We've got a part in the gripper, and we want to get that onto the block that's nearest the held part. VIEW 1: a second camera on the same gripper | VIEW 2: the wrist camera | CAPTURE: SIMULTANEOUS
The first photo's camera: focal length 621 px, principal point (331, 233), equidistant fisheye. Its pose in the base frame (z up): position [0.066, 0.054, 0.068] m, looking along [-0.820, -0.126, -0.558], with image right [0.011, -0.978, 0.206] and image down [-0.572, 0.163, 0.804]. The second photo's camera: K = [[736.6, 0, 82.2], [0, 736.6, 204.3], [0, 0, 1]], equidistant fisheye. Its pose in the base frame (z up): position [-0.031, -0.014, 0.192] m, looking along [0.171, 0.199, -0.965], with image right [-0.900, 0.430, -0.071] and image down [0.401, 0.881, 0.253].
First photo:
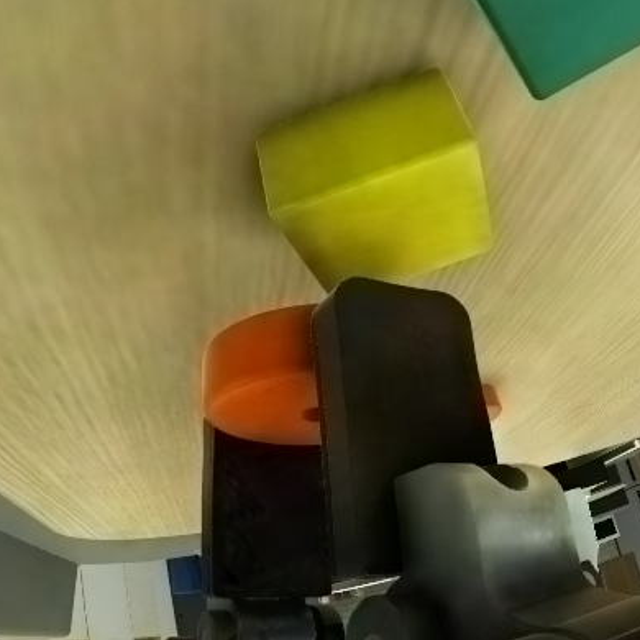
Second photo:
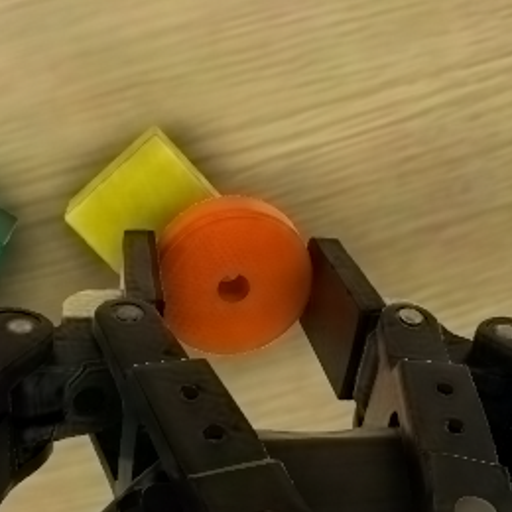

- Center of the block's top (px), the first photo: (396, 235)
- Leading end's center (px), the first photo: (318, 354)
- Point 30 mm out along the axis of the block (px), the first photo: (452, 415)
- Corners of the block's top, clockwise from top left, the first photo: (266, 216), (478, 139), (496, 250), (333, 306)
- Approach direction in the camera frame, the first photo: [-0.21, -0.80, 0.56]
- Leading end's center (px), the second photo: (227, 267)
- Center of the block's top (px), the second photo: (150, 221)
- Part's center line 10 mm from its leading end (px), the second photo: (234, 287)
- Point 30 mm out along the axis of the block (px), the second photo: (153, 260)
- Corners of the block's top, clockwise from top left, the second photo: (61, 218), (156, 132), (239, 223), (145, 304)
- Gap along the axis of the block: 11.6 mm
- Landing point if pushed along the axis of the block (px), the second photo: (222, 251)
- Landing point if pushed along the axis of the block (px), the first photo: (304, 293)
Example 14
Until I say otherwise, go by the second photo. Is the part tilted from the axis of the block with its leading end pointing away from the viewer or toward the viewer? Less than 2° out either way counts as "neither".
Toward
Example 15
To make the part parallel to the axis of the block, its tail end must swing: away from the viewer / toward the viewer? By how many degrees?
8° toward
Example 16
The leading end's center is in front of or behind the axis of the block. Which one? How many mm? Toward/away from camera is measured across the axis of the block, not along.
11.9 mm behind
